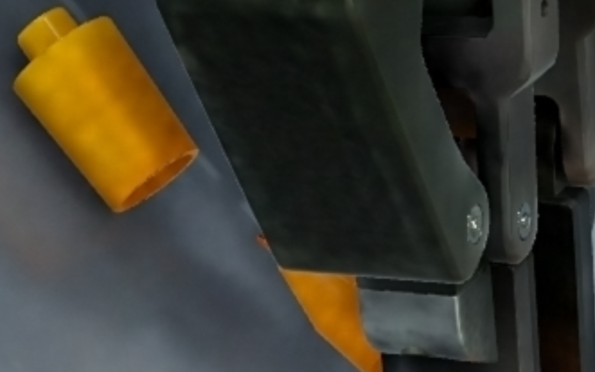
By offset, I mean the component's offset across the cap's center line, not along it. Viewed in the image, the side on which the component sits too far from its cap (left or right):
Right
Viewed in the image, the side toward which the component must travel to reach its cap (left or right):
Left
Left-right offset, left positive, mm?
-8.7 mm
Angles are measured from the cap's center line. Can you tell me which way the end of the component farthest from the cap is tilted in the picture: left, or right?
Right
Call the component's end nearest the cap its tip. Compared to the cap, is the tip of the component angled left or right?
Left.
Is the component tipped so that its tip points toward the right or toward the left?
Its tip points toward the left.
